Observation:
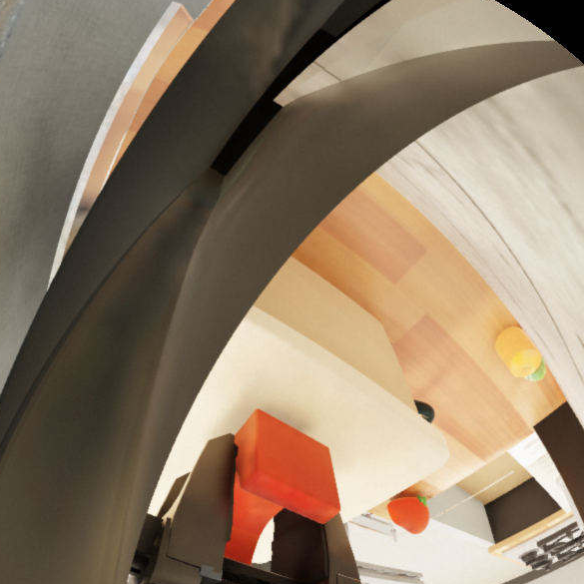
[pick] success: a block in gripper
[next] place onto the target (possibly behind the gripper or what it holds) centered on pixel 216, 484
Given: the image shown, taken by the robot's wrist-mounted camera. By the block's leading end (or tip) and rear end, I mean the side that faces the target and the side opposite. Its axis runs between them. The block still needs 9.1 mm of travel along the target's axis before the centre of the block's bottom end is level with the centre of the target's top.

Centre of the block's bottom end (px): (245, 479)
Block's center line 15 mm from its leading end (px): (244, 511)
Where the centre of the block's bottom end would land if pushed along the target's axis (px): (246, 460)

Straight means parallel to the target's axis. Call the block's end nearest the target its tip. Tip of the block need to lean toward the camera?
Yes

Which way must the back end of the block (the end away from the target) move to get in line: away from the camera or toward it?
Away from the camera

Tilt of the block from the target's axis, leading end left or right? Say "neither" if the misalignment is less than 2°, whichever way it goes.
neither

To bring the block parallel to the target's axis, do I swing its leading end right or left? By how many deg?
1° left

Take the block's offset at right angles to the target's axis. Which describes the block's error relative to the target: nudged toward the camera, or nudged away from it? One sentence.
It's nudged toward the camera.

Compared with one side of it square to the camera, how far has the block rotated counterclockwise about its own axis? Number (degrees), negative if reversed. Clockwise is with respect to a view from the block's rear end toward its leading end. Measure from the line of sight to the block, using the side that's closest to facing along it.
-31
